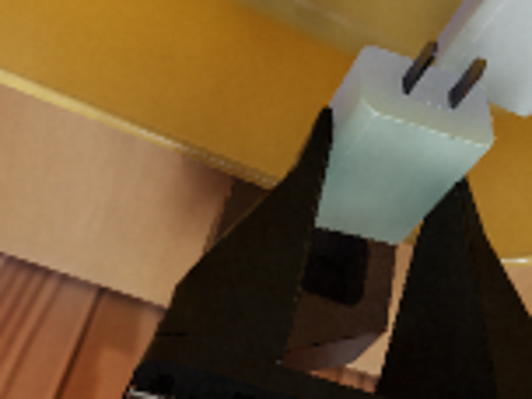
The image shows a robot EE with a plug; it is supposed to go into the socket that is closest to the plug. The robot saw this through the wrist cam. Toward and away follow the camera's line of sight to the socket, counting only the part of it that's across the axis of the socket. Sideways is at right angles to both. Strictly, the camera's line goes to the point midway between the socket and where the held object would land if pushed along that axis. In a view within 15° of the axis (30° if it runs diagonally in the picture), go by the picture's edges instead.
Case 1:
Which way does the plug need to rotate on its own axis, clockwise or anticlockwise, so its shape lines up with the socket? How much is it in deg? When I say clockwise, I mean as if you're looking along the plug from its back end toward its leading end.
10 degrees clockwise

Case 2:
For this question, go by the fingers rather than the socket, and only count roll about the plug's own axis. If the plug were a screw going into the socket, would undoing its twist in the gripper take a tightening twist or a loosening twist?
It would take a tightening twist of 8 degrees.

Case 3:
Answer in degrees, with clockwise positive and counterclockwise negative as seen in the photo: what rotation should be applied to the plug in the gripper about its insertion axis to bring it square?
+8°

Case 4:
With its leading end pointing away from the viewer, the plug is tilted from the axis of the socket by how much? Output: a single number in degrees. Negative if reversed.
0

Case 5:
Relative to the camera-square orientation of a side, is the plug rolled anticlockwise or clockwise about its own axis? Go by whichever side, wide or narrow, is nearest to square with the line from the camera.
anticlockwise

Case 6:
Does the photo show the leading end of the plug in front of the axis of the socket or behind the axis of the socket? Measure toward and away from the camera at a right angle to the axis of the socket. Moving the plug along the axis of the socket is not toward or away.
in front
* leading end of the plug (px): (348, 201)
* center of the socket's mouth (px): (310, 253)
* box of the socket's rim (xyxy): [239, 197, 371, 311]
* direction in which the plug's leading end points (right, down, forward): [-0.44, 0.56, 0.70]
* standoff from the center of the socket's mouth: 37.2 mm
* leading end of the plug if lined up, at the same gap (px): (356, 191)
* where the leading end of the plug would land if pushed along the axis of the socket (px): (302, 262)
